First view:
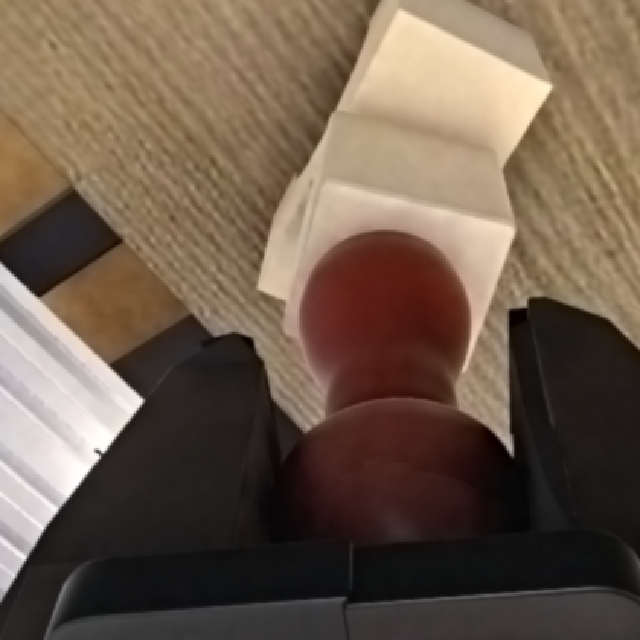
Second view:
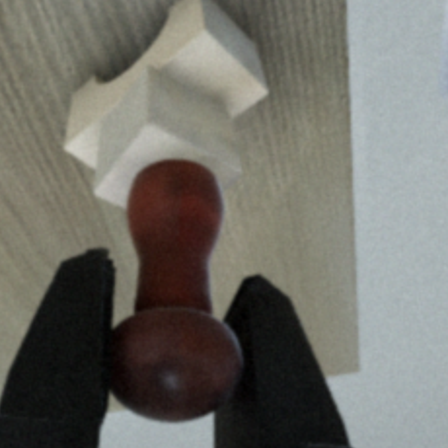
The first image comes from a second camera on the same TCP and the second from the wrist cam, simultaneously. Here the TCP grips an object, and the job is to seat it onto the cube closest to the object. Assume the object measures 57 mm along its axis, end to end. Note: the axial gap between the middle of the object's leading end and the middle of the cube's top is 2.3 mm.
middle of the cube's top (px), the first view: (397, 285)
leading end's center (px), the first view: (383, 298)
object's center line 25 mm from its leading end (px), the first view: (390, 397)
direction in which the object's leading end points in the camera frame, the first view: [-0.04, -0.46, 0.88]
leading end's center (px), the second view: (176, 190)
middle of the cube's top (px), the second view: (166, 184)
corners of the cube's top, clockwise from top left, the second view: (149, 124), (245, 174), (181, 235), (89, 194)
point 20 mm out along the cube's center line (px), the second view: (169, 243)
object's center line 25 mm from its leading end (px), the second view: (174, 269)
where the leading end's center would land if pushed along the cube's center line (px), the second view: (175, 184)
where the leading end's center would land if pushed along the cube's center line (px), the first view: (383, 290)
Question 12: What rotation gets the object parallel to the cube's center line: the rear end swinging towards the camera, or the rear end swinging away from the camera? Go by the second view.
towards
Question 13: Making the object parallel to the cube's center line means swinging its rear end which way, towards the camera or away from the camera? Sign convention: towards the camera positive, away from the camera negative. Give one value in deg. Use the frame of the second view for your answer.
+2
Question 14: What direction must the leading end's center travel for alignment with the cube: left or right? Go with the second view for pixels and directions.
left
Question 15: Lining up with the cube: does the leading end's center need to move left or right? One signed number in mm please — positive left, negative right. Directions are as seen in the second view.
+2
